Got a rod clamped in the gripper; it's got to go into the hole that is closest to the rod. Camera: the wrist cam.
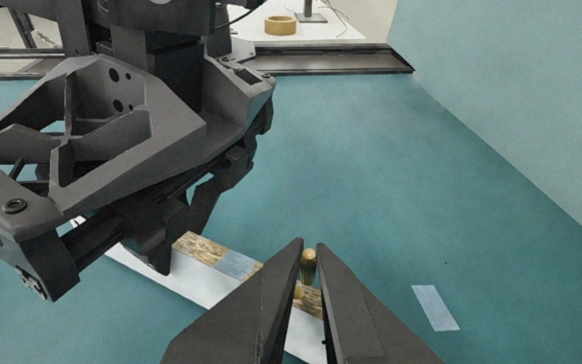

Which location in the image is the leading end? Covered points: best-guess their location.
(307, 280)
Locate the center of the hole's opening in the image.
(296, 292)
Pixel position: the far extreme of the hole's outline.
(296, 286)
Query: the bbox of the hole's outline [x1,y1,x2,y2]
[288, 286, 303, 299]
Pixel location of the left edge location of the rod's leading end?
(300, 280)
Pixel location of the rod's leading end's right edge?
(314, 281)
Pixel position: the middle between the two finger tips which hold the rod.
(309, 249)
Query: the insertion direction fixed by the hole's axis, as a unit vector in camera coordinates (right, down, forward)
[-0.03, 0.79, 0.61]
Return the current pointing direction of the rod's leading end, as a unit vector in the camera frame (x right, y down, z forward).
[0.00, 0.73, 0.69]
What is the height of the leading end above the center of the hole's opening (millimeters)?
9 mm
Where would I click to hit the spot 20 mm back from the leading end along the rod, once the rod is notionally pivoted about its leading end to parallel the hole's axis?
(310, 255)
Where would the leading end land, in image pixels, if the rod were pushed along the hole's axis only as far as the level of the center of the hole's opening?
(306, 290)
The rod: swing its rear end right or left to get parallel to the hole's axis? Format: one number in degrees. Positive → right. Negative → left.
1
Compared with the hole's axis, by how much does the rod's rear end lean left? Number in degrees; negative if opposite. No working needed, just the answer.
1
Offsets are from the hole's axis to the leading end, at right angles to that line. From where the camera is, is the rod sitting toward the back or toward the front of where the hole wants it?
back
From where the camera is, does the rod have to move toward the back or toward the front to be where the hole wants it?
front
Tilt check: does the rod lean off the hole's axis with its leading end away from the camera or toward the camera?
away
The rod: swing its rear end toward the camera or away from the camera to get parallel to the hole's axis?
away
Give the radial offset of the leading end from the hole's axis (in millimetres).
6 mm
